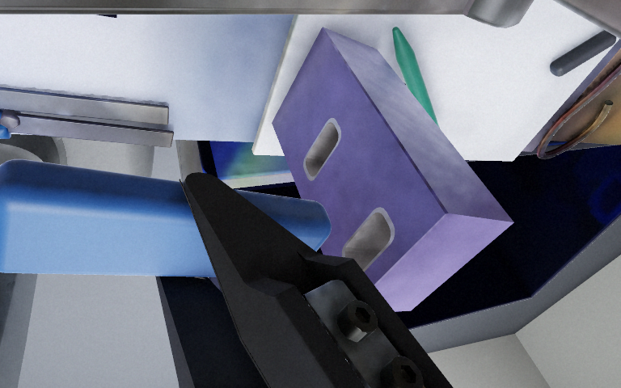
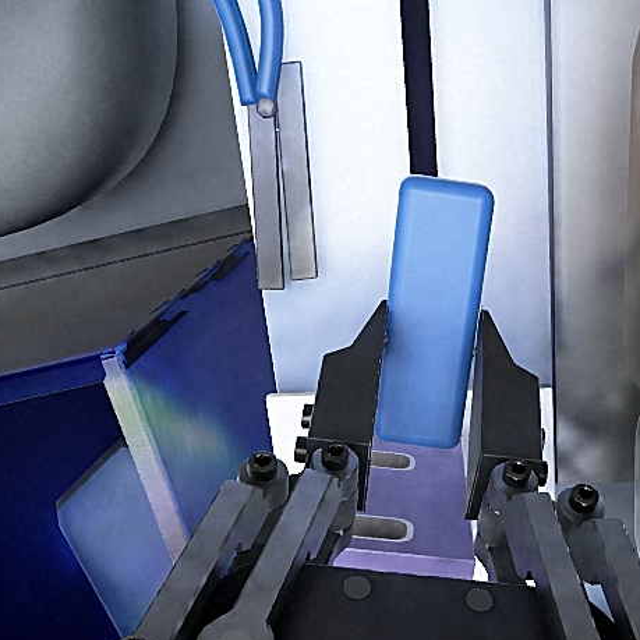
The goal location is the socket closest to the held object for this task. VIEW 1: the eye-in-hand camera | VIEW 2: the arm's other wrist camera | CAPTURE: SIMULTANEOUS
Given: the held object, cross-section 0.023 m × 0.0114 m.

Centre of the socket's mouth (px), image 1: [366, 243]
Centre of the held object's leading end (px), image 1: [312, 241]
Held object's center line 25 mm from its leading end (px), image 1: [221, 233]
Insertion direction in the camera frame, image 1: [0.83, 0.12, 0.54]
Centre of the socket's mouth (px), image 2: [365, 526]
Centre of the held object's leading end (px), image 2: [416, 442]
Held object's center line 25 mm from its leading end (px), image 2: [428, 352]
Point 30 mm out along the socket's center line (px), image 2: [375, 430]
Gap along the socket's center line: 0.0316 m
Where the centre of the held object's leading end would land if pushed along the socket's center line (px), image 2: [403, 547]
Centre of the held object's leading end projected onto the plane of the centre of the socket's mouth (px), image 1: [398, 246]
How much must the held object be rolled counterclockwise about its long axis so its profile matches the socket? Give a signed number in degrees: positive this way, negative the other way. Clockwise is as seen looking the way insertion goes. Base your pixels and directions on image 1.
-1
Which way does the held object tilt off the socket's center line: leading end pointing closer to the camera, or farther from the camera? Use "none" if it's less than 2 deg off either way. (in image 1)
none
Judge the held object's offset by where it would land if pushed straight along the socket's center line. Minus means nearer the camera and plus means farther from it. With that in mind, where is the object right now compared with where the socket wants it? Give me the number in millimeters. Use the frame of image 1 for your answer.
-14.7 mm
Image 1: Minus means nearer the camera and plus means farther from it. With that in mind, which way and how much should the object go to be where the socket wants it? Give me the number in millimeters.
+14.7 mm
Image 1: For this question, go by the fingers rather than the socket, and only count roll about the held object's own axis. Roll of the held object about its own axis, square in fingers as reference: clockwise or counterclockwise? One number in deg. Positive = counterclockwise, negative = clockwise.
+1
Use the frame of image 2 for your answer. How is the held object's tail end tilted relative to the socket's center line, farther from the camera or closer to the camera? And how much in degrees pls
1 deg farther
